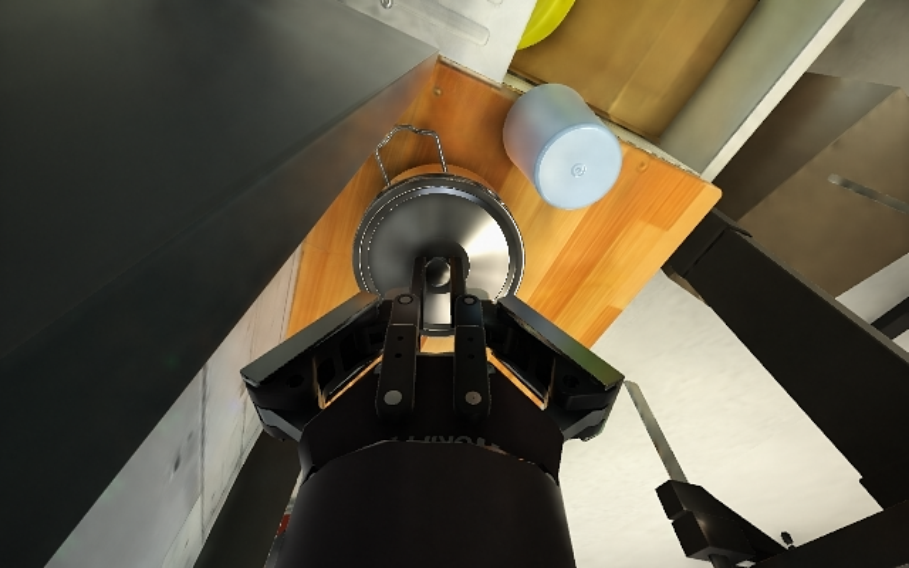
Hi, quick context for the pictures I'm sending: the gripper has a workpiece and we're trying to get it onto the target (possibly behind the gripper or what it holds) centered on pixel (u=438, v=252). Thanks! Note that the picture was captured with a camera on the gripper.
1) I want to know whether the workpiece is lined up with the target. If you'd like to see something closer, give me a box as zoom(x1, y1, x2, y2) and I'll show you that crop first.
zoom(300, 130, 570, 400)
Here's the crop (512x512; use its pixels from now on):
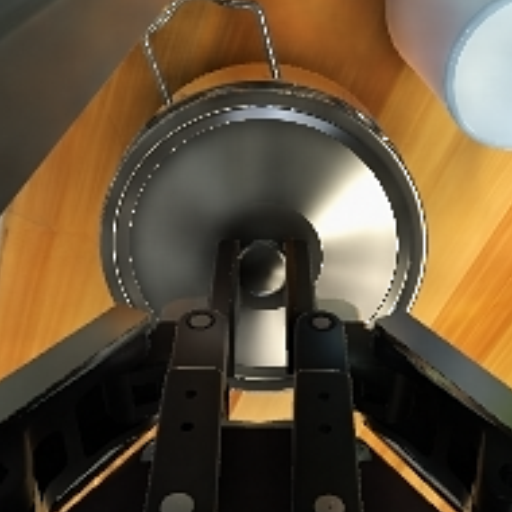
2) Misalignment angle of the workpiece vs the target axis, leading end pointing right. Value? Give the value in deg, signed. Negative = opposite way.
1
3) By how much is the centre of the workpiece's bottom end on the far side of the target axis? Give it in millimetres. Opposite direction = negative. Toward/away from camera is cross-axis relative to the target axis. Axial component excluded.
0
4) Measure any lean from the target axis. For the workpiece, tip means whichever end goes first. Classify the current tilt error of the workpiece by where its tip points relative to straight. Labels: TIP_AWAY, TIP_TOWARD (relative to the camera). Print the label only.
TIP_AWAY
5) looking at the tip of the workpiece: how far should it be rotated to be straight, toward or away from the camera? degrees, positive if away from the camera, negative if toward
-10°
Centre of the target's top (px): [263, 231]
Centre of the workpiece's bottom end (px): [264, 252]
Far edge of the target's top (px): [259, 348]
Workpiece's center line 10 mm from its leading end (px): [263, 265]
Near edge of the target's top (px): [268, 79]
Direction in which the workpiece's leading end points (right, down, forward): [-0.01, -0.44, 0.90]
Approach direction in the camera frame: [-0.02, -0.59, 0.81]
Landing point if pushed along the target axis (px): [265, 232]
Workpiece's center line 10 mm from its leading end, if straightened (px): [263, 271]
